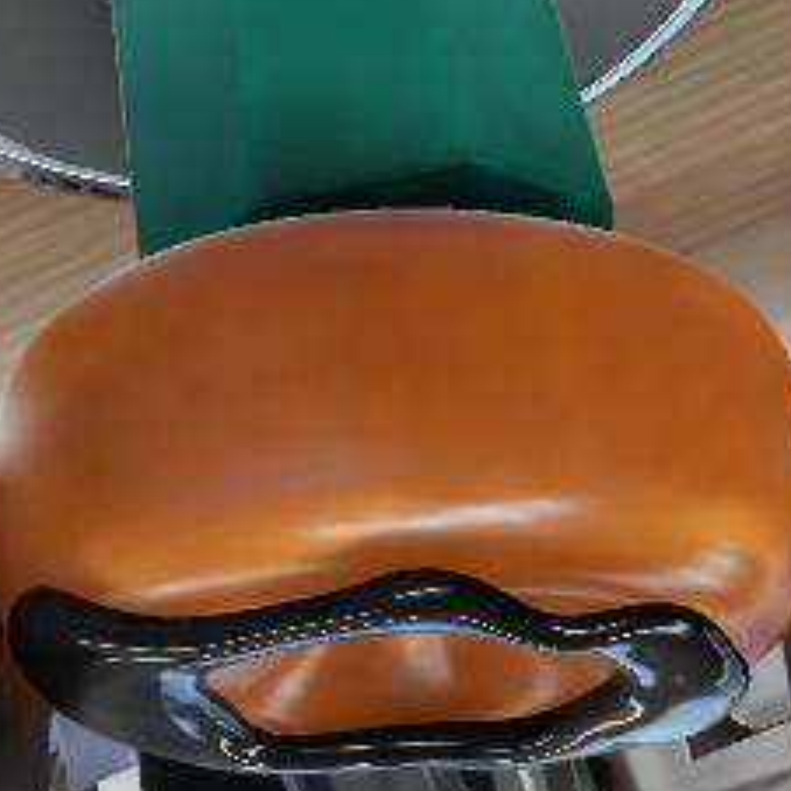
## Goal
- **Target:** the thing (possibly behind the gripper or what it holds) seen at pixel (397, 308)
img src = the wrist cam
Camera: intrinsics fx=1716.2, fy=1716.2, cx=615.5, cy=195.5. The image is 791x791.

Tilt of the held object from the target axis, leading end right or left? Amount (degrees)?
8° right
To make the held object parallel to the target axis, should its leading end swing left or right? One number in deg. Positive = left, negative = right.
8
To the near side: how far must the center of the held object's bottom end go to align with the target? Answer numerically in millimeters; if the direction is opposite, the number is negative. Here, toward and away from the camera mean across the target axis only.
0.2
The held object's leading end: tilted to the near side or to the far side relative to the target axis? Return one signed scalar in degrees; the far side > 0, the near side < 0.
-1
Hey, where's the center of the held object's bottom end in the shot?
(405, 366)
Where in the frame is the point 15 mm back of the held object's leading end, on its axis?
(411, 543)
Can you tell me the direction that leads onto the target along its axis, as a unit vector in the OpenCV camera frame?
[-0.24, -0.82, 0.53]
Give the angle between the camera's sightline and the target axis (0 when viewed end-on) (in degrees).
60
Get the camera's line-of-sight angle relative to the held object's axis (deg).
63
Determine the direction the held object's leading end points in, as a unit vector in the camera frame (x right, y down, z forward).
[-0.10, -0.84, 0.53]
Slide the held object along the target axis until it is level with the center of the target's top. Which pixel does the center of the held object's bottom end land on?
(394, 310)
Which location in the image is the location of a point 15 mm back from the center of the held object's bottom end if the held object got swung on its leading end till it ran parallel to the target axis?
(439, 538)
